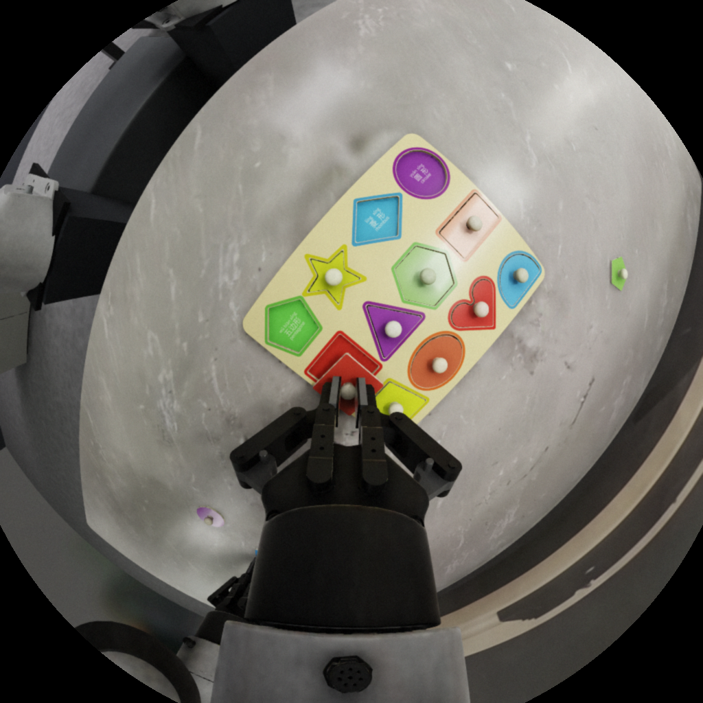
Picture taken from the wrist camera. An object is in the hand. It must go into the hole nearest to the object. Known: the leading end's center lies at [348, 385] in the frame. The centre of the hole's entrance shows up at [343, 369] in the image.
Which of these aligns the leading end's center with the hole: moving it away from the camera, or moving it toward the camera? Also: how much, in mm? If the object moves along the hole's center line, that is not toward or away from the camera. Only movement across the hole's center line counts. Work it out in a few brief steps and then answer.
Leading end at [348, 385], hole at [343, 369]
Gap along the axis ≈ 6.0 mm
Pushed straight in, it lands at [348, 382]
Its miss has a component of 12.8 px away from the camera
Scale that way ≈ 1.11 px/mm
Offset = 12.8 / 1.11 = 11.5 mm
=> toward, 11.5 mm
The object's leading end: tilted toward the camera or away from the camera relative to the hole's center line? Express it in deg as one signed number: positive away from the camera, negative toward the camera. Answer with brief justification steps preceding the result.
If it were straight, the object would be seen about 23° from end-on
It's seen about 30° from end-on
Its rear end leans 30 - 23 = 7° away from the camera, so its leading end points toward the camera
=> -7
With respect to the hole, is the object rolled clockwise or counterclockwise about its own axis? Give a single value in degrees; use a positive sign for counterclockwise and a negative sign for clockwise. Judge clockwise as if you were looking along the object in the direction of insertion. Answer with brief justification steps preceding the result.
Across its leading end, its midline runs from [328, 369] to [366, 399]
Matched to the hole, that would run from [328, 370] to [367, 398]
So it's rolled about 2° clockwise
=> -2
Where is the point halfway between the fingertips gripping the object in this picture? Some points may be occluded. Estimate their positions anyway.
[348, 391]
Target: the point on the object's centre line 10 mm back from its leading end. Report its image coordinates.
[348, 391]
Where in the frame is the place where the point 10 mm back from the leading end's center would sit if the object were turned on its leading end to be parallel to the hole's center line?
[348, 389]
